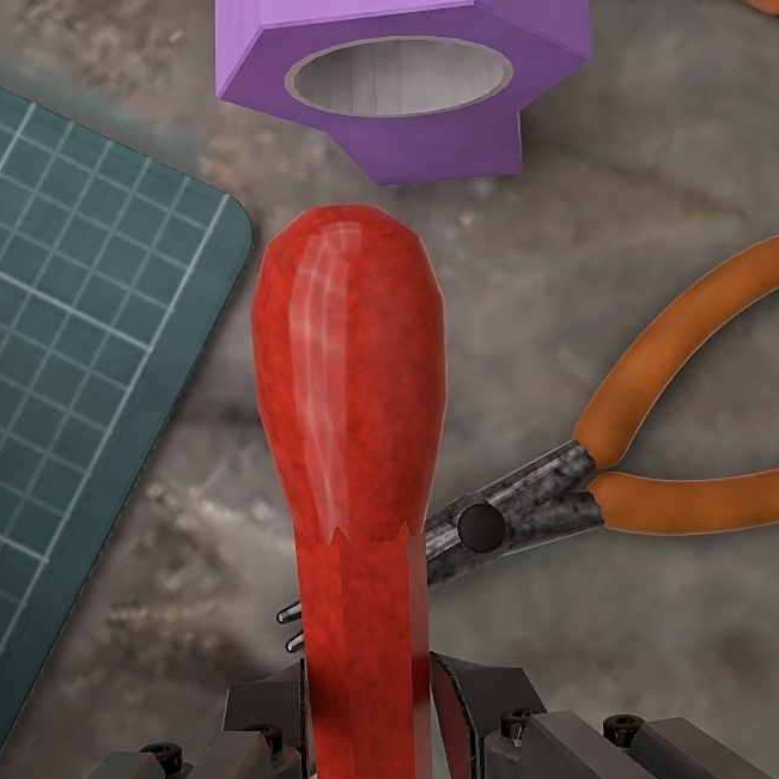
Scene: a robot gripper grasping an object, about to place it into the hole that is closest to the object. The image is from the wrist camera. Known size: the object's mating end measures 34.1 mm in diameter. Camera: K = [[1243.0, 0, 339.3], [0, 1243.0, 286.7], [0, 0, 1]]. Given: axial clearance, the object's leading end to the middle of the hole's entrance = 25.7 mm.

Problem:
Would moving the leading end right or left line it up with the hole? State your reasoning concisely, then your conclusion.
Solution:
Leading end at [340, 209], hole at [398, 80]
Gap along the axis ≈ 25.7 mm
Pushed straight in, it lands at [336, 74]
Its miss has a component of 61.4 px left
Scale that way ≈ 5.39 px/mm
Offset = 61.4 / 5.39 = 11.4 mm
Final answer: Right
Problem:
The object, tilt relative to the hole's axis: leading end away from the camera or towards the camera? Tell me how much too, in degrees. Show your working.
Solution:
If it were straight, the object would be seen about 75° from end-on
It's seen about 83° from end-on
Its back end leans 83 - 75 = 8° away from the camera, so its leading end points towards the camera
Final answer: Towards, 8 deg
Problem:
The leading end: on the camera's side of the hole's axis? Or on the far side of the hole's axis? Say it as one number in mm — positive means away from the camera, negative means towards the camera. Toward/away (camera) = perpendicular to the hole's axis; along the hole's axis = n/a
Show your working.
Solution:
Leading end at [340, 209], hole at [398, 80]
Gap along the axis ≈ 25.7 mm
Pushed straight in, it lands at [336, 74]
Its miss has a component of 8.6 px towards the camera
Scale that way ≈ 1.92 px/mm
Offset = 8.6 / 1.92 = 4.5 mm
Final answer: -4.5
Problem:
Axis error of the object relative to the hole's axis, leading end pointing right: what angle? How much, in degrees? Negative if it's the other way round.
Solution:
-1
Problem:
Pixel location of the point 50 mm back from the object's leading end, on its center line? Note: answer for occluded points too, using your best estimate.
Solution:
[358, 488]
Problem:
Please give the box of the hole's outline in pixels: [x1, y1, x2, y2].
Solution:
[294, 39, 504, 114]
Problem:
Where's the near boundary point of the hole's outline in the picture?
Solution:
[399, 39]
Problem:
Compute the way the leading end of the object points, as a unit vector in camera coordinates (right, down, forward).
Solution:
[-0.06, -1.00, 0.05]
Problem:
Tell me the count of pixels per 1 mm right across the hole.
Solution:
5.3
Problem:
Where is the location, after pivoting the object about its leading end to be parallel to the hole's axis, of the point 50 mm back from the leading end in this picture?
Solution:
[349, 490]
